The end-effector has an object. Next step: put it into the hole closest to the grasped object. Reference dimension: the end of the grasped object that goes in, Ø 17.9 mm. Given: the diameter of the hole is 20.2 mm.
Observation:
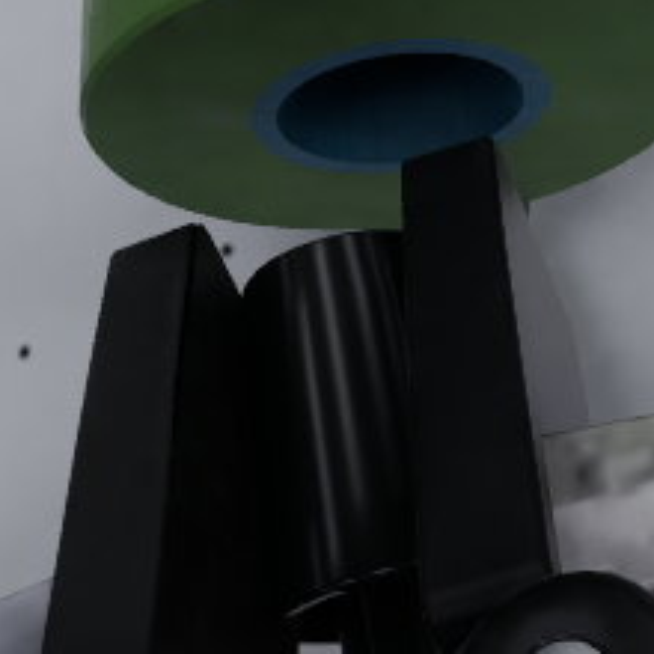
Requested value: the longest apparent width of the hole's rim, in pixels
248 px
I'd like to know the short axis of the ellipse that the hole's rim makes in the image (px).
108 px
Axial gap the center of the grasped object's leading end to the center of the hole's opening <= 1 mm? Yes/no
no
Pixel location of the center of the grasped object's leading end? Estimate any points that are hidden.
(345, 274)
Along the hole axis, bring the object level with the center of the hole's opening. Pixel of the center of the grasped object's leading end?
(333, 117)
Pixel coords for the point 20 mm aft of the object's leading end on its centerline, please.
(395, 558)
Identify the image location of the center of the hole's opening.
(400, 111)
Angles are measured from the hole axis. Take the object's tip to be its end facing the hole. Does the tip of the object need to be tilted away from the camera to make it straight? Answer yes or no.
no
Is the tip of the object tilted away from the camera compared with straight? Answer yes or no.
yes
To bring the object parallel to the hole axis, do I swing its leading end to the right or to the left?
right
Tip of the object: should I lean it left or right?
Right.
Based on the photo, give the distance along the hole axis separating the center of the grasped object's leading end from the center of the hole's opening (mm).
13.0 mm
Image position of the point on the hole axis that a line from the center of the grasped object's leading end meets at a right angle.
(417, 268)
